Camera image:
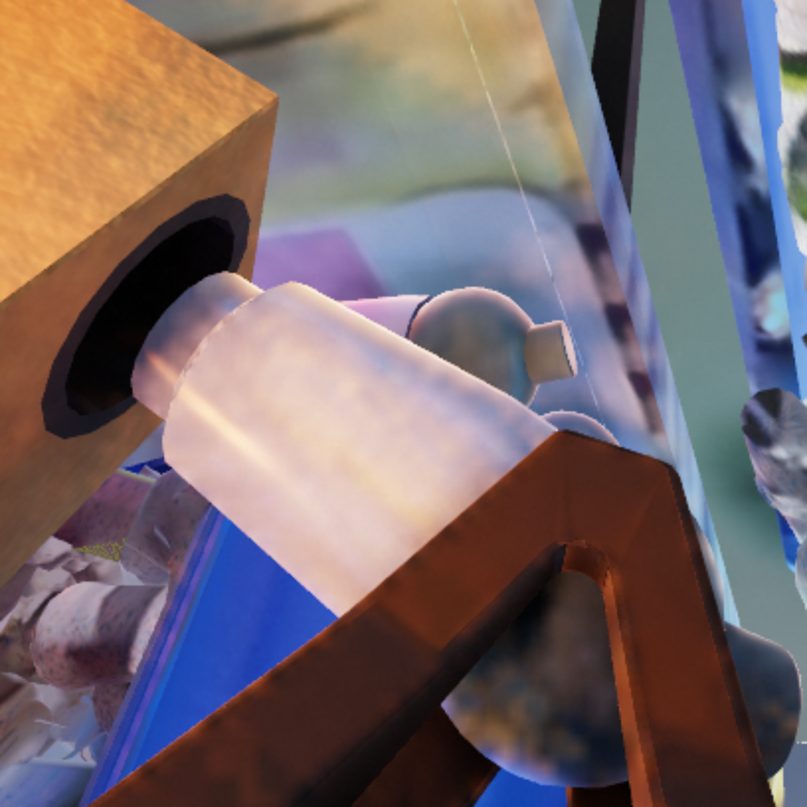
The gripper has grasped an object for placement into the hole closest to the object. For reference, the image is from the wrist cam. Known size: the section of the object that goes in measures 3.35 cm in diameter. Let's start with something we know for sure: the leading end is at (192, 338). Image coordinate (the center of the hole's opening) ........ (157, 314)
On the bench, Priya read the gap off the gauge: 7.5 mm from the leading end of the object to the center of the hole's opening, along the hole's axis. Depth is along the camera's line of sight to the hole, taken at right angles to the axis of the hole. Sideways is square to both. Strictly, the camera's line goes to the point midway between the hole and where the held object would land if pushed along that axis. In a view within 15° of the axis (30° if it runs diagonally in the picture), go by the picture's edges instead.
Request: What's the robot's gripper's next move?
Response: Swing the object's rear end 8° to the far side, pivoting on its leading end. Move the object 3.0 mm to the far side. Then slide it straight in.
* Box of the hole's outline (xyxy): [66, 217, 233, 415]
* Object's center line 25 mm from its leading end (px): (328, 433)
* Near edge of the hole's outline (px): (116, 286)
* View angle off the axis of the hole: 68°
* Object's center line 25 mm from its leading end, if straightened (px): (333, 435)
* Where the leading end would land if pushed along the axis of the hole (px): (151, 310)
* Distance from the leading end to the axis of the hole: 3.0 mm
